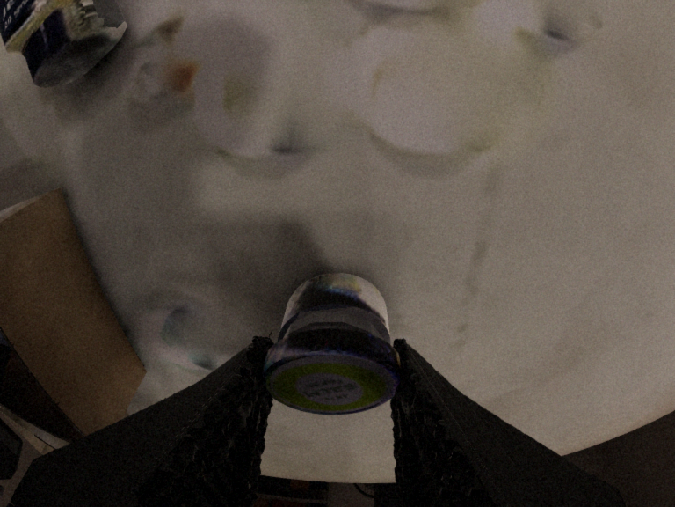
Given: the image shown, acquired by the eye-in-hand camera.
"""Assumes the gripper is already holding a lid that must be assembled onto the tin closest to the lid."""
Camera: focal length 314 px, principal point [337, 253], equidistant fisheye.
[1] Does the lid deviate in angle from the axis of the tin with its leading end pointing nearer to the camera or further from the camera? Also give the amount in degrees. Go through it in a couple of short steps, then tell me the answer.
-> Leading end at [331, 369]
10 mm back along its center line: [330, 399]
If it were straight, that would be at [329, 396]
The difference has a component of 2.9 px further from the camera
At about 1.95 px/mm, that's 2.9 / 1.95 = 1.5 mm
Its tail end leans asin(1.5 / 10) = 9° that way, so its leading end points nearer to the camera
So: 9 deg nearer

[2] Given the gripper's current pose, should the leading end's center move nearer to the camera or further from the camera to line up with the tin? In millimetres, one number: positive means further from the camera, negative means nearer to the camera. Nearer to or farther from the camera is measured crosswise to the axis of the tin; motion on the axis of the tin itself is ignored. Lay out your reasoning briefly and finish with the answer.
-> Leading end at [331, 369], tin at [332, 360]
Gap along the axis ≈ 8.7 mm
Pushed straight on, it lands at [332, 348]
Its miss has a component of 11.8 px nearer to the camera
Scale that way ≈ 2.03 px/mm
Offset = 11.8 / 2.03 = 5.8 mm
So: 5.8
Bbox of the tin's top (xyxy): [280, 322, 385, 390]
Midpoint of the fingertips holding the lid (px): [332, 355]
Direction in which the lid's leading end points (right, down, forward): [0.02, -0.62, 0.79]
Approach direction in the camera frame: [0.04, -0.49, 0.87]
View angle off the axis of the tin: 49 deg
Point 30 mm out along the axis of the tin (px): [326, 441]
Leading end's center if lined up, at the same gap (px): [330, 381]
